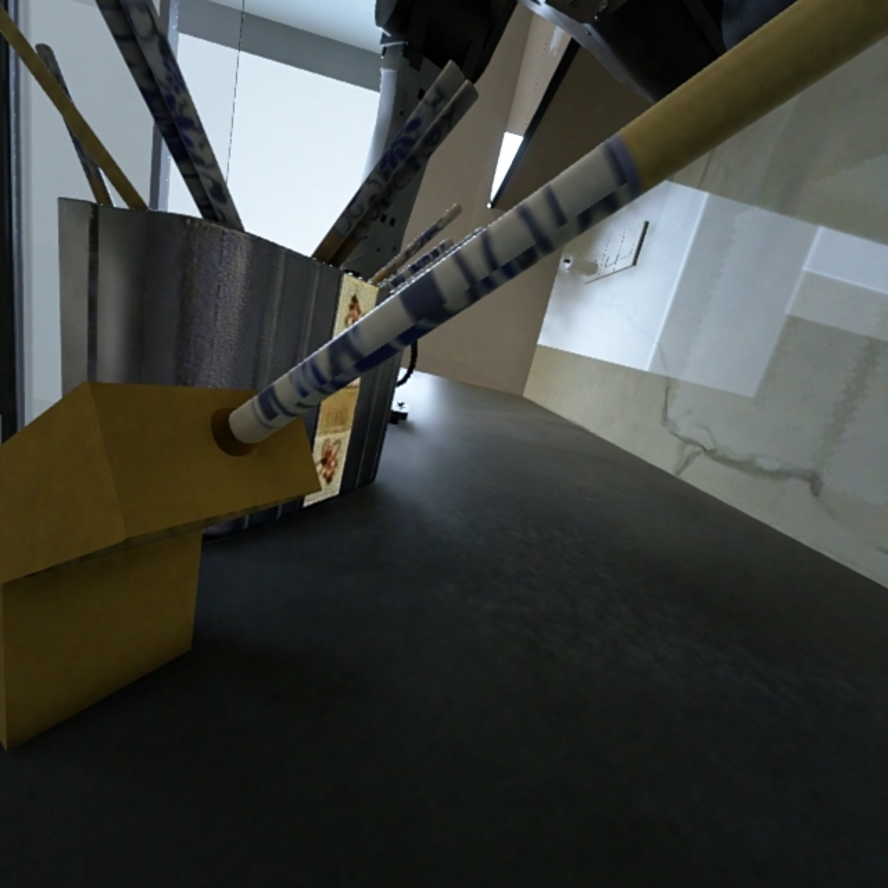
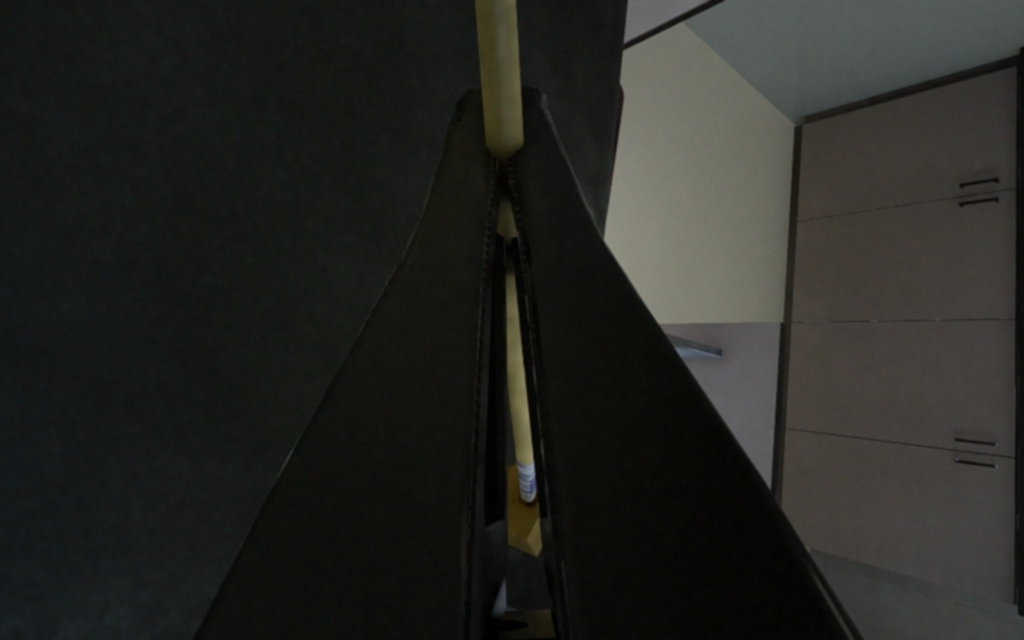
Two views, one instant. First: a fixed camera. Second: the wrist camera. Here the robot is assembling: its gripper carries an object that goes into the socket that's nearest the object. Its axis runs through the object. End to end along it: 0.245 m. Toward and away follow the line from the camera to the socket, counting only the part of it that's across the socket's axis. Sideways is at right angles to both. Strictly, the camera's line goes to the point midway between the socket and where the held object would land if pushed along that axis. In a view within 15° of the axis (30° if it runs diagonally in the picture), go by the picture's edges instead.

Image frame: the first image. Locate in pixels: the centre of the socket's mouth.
(236, 431)
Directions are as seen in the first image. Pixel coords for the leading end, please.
(244, 428)
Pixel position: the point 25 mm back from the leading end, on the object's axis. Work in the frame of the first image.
(339, 363)
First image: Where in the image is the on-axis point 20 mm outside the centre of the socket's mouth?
(311, 395)
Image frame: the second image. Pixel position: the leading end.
(528, 494)
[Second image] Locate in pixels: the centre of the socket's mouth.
(529, 496)
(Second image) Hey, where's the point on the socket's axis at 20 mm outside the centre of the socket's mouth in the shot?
(524, 485)
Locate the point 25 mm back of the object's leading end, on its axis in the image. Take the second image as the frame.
(527, 483)
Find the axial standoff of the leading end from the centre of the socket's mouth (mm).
2.6
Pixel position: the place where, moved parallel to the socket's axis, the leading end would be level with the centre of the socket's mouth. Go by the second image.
(528, 496)
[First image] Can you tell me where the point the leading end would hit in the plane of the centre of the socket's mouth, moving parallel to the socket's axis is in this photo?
(235, 432)
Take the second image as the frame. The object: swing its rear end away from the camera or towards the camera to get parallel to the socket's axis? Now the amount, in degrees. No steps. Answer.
5.7° away
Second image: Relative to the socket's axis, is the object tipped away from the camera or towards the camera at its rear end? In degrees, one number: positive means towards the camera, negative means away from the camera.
5.7
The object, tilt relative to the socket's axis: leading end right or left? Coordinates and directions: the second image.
Left
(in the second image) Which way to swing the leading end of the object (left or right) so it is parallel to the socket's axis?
Right
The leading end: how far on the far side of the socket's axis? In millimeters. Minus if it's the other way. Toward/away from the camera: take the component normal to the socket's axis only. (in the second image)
0.3
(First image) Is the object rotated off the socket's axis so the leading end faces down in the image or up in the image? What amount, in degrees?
6.3° down
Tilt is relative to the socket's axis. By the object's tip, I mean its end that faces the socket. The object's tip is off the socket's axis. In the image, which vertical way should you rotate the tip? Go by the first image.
Up
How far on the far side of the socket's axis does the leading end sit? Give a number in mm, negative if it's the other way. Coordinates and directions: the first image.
-0.3
